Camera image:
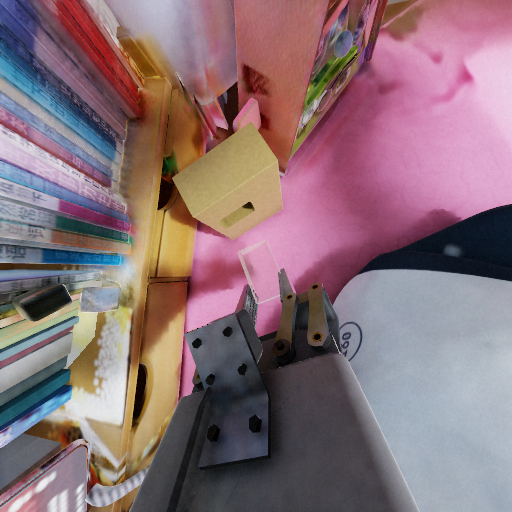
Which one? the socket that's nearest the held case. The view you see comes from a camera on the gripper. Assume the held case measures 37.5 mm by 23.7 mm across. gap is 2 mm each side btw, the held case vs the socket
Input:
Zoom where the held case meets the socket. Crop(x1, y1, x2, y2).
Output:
crop(180, 190, 320, 330)
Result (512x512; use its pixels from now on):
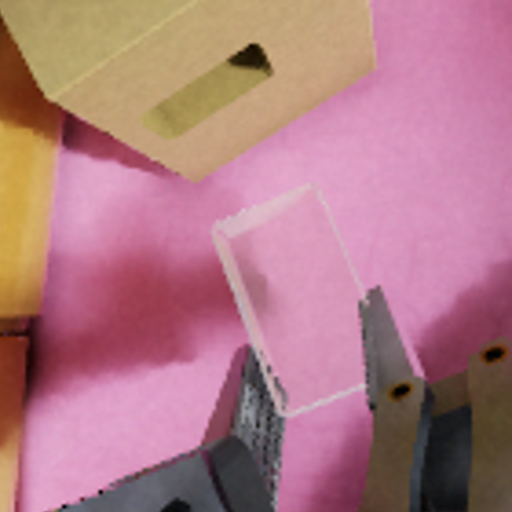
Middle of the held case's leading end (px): [266, 209]
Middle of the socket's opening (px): [209, 95]
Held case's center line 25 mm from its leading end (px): [294, 279]
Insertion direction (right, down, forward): [-0.50, -0.85, 0.17]
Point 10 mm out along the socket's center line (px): [225, 122]
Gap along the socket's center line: 33.9 mm
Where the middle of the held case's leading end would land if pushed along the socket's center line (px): [216, 123]

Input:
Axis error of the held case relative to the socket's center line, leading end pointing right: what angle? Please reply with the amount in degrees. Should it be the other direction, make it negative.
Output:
8

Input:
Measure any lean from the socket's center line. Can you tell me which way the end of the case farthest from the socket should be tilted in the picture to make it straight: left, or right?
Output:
Right

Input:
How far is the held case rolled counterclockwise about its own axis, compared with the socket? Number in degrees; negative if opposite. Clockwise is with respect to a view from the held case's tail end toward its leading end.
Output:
-3

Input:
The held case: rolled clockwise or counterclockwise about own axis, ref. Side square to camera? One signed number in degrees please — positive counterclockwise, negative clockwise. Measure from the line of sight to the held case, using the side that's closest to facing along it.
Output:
5

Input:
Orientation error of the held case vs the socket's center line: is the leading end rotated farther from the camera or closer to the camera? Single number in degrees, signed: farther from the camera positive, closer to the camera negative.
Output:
6

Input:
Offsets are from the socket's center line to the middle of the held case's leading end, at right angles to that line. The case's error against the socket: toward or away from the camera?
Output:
Away

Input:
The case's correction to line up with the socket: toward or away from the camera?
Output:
Toward

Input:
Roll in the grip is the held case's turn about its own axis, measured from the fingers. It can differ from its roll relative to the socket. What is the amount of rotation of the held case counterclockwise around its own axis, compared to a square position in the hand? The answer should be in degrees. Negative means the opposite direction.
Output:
-8
